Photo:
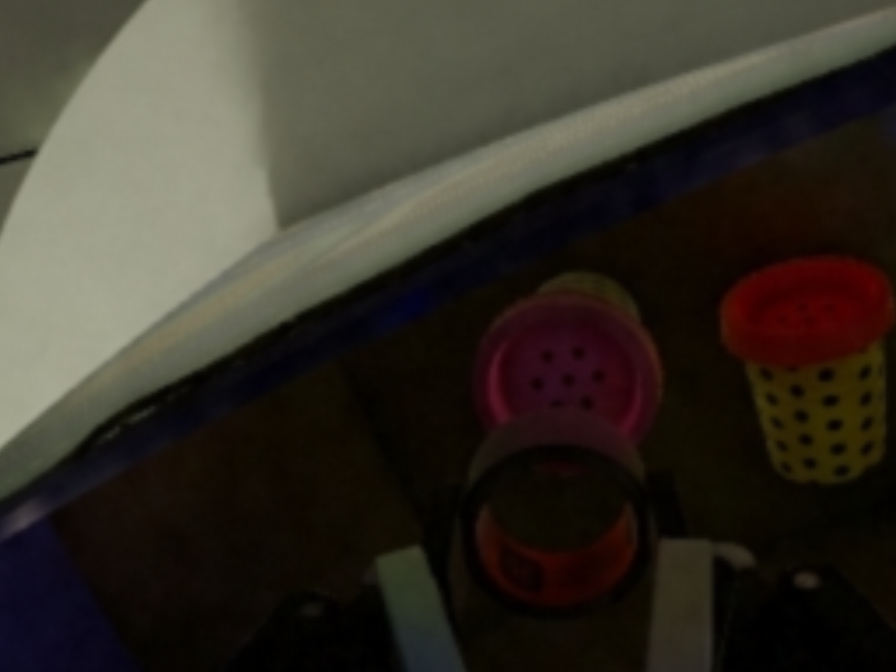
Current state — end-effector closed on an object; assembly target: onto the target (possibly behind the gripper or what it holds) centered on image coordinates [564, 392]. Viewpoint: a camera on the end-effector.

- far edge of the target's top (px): (543, 473)
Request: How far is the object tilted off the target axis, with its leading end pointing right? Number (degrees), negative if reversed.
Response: -5
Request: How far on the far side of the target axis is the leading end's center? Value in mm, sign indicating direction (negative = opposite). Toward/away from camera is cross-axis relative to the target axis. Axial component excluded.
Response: 20.0
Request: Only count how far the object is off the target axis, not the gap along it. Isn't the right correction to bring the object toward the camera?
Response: Yes
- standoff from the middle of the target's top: 16.1 mm
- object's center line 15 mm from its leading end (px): (557, 516)
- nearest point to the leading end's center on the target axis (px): (557, 417)
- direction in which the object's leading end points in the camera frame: [0.01, -0.29, 0.96]
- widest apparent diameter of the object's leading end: 178 px
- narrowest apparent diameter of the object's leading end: 161 px
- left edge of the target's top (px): (472, 368)
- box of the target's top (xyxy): [472, 302, 657, 475]
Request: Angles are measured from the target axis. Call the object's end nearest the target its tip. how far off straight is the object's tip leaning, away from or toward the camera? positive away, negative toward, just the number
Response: +6°
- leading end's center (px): (557, 490)
